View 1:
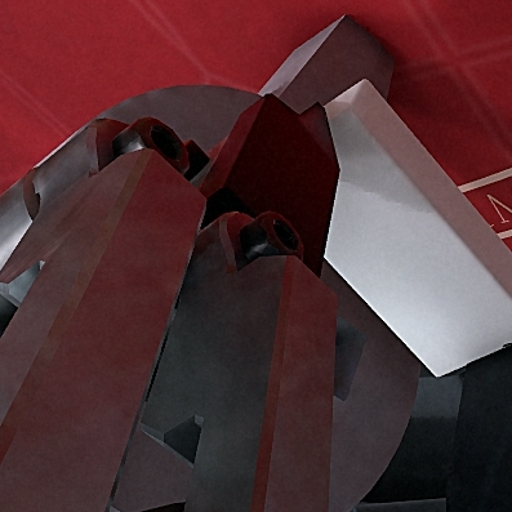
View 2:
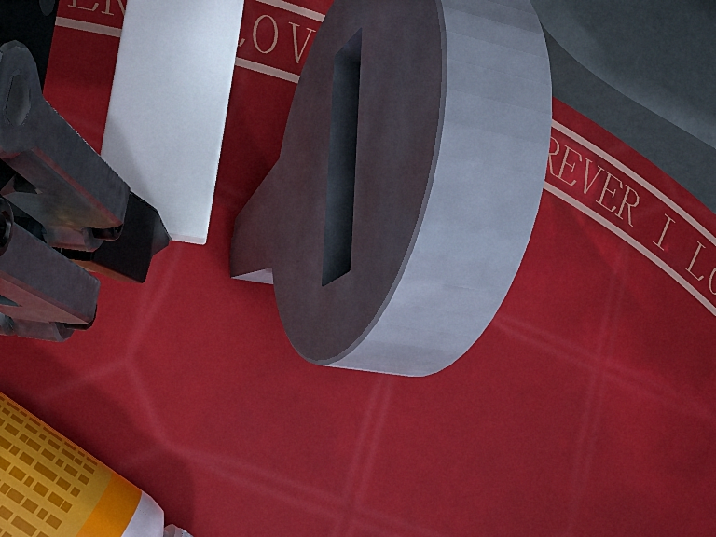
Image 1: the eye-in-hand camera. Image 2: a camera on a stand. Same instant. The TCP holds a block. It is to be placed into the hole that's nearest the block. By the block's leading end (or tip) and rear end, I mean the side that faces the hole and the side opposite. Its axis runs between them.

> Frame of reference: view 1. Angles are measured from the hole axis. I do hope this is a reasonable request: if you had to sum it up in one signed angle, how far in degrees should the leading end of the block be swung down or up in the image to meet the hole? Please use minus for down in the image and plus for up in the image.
+6°
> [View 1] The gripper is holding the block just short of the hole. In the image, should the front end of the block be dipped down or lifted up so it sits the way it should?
up
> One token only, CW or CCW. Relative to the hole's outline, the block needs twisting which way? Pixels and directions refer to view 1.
CCW
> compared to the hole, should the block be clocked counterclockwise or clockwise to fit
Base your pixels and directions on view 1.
counterclockwise
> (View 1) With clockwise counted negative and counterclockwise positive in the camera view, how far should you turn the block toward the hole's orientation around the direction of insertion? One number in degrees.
+11°
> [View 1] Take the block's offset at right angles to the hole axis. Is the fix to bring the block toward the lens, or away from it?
Toward the lens, 4.2 mm.
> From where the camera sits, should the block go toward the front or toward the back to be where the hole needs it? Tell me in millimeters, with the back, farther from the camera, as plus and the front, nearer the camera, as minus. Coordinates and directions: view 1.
-4.2 mm
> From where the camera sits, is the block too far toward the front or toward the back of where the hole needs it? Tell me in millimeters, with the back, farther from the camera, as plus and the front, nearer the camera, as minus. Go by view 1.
+4.2 mm
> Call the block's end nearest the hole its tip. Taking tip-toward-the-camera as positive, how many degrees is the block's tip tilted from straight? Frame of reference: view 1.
13 degrees
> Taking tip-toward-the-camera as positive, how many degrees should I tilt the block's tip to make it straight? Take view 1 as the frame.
-13 degrees
